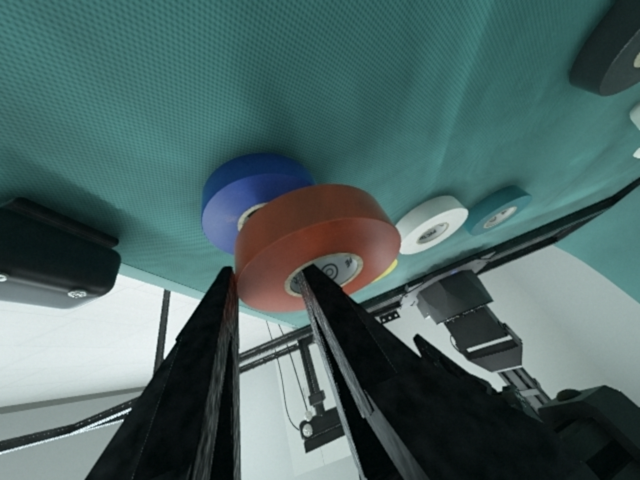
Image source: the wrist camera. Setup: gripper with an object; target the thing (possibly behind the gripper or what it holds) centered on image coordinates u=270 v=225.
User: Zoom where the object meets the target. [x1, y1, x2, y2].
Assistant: [80, 10, 430, 360]
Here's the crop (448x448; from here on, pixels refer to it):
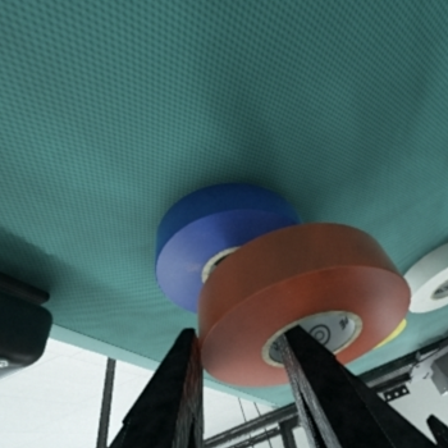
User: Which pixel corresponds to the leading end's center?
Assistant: x=299, y=301
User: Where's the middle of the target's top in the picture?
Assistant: x=243, y=275
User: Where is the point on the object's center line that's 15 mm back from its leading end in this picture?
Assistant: x=310, y=333
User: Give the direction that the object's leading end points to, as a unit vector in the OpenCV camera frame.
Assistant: [-0.29, -0.76, 0.58]
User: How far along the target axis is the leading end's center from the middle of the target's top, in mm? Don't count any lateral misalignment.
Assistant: 28.7 mm
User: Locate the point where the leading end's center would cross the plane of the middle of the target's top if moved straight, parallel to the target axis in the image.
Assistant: x=280, y=252
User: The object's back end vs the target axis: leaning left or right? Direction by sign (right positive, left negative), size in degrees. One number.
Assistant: -1
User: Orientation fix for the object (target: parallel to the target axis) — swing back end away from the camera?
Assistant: Yes
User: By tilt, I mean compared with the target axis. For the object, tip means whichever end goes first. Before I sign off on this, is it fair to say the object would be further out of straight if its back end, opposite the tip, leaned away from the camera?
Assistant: No
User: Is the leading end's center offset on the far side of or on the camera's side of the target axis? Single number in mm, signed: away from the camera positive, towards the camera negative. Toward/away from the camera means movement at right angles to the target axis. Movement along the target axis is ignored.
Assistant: -8.5
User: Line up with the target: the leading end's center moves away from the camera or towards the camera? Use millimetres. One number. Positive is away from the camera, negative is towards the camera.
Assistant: 8.5
